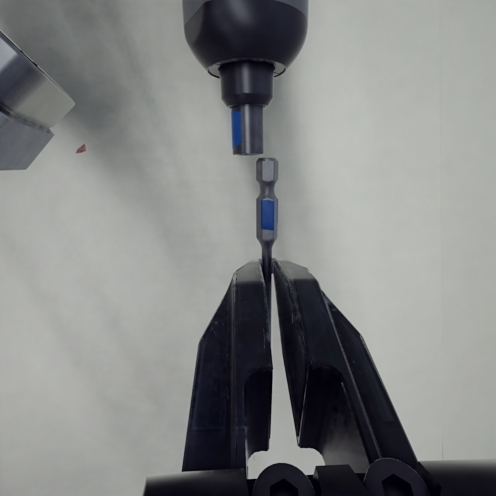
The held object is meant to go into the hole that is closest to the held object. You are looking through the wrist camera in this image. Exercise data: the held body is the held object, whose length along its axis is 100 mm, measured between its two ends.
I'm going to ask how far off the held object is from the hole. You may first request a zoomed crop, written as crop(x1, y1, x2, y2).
crop(210, 140, 330, 260)
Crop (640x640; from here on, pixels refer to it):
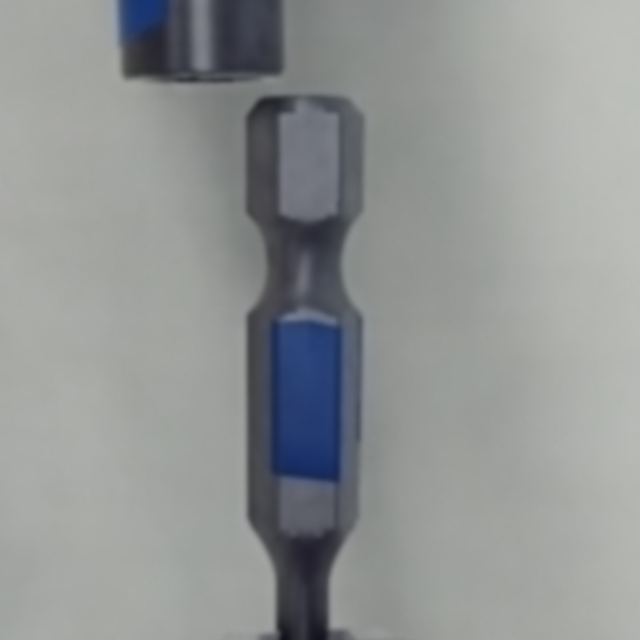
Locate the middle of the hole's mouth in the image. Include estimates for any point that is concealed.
(203, 80)
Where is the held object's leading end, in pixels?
(304, 96)
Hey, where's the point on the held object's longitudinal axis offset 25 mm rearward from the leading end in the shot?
(302, 512)
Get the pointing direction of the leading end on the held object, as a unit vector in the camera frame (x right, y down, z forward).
[-0.01, -0.97, -0.24]
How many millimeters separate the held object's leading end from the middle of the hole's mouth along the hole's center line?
1.1 mm
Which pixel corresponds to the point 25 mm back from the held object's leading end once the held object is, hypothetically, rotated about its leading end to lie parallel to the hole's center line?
(305, 510)
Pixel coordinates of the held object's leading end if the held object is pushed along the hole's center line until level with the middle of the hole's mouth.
(304, 76)
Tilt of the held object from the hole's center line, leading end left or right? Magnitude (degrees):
0°
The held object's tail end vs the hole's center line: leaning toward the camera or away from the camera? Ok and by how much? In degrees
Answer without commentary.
toward, 1°
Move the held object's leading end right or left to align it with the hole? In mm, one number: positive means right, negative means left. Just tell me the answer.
-6.1
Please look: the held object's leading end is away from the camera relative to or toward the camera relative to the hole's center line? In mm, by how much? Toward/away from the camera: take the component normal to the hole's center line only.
Hard to tell from this view: probably between 6.0 mm toward and 8.0 mm away. A closer look or another angle would help.
